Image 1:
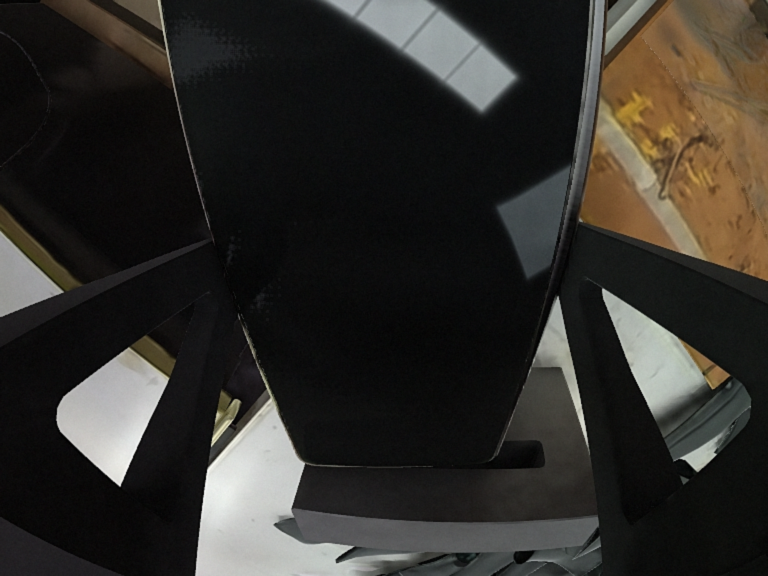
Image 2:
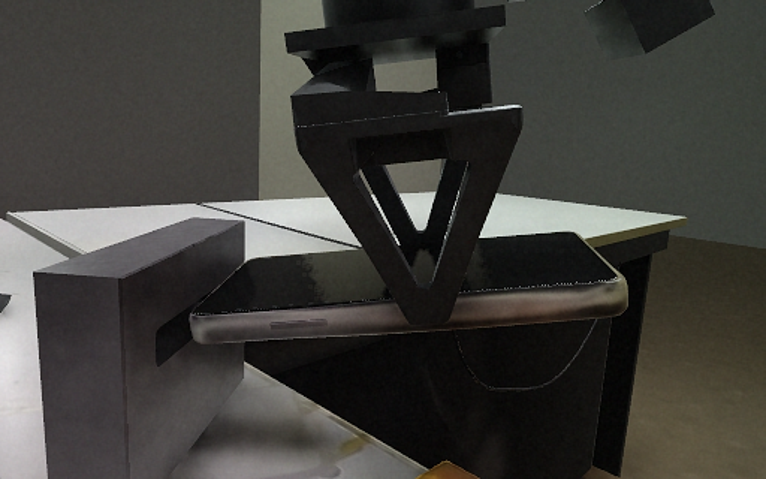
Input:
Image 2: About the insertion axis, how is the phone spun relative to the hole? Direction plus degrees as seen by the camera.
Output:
CCW 5°

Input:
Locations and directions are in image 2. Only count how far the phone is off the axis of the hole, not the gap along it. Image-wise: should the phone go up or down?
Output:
Down

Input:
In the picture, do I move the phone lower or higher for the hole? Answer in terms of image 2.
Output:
Move it lower in the picture.

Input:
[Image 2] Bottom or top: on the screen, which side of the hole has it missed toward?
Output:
top

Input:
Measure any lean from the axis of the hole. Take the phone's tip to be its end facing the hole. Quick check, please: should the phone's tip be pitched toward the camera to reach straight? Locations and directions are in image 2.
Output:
Yes

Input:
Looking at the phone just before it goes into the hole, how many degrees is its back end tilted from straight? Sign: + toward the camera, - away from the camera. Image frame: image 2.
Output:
+4°

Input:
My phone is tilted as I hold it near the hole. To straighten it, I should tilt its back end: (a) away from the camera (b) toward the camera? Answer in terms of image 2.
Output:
a

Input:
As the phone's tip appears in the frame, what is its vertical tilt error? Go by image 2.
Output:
Tip tilted down

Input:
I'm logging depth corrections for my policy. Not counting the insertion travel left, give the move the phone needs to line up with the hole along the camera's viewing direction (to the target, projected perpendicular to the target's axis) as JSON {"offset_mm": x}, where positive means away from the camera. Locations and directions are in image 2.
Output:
{"offset_mm": -18}
